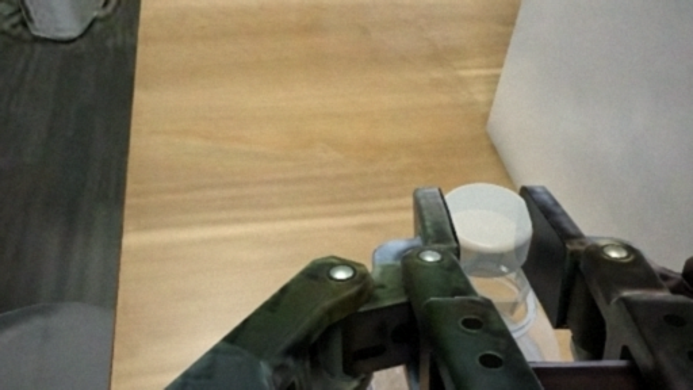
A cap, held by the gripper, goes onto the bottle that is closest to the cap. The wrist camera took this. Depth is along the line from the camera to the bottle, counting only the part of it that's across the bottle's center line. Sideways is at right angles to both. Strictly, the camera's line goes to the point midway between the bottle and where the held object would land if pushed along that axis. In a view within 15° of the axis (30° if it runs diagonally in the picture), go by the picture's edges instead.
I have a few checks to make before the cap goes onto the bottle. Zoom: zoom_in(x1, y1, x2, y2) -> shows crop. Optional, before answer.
zoom_in(300, 120, 550, 370)
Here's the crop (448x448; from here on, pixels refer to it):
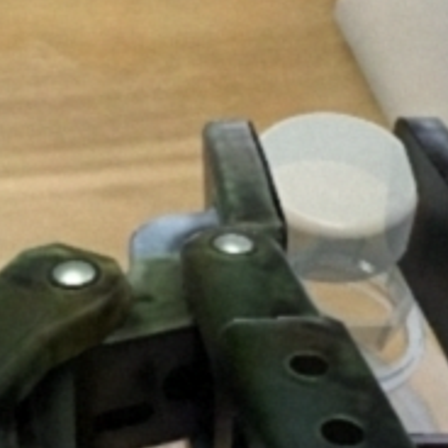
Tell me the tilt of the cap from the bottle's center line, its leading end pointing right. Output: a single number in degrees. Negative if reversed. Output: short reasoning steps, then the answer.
Leading end at [324, 218]
10 mm back along its center line: [332, 172]
If it were straight, that would be at [339, 175]
The difference has a component of 7.4 px left
At about 7.04 px/mm, that's 7.4 / 7.04 = 1.1 mm
Its top leans asin(1.1 / 10) = 6° that way, so its leading end points right
Answer: 6
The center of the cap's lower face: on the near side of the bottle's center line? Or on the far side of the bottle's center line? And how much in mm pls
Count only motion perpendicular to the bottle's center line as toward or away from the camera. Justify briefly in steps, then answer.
Leading end at [324, 218], bottle at [355, 278]
Gap along the axis ≈ 17.3 mm
Pushed straight on, it lands at [302, 285]
Its miss has a component of 25.9 px to the near side
Scale that way ≈ 4.75 px/mm
Offset = 25.9 / 4.75 = 5.5 mm
Answer: Near side, 5.5 mm
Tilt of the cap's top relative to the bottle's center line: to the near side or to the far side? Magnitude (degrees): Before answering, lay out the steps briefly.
If it were straight, the cap would be seen about 42° from end-on
It's seen about 43° from end-on
Its top leans 43 - 42 = 1° to the far side, so its leading end points to the near side
Answer: Far side, 1°
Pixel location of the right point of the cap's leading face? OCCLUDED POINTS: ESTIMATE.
[408, 242]
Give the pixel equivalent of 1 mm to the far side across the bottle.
4.7
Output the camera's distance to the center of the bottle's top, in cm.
18.7 cm
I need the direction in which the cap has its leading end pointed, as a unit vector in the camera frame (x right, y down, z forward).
[0.04, 0.73, 0.68]
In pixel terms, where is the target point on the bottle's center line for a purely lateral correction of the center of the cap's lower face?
[382, 211]
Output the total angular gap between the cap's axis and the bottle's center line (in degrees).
6°
